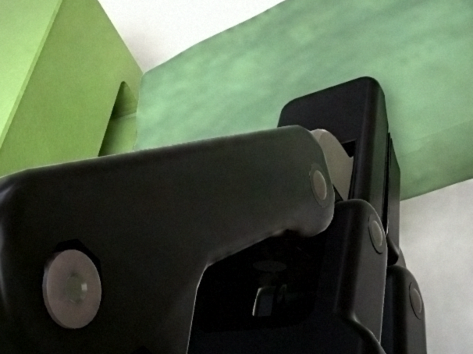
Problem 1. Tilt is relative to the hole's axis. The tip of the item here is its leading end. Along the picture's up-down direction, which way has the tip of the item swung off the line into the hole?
Downward
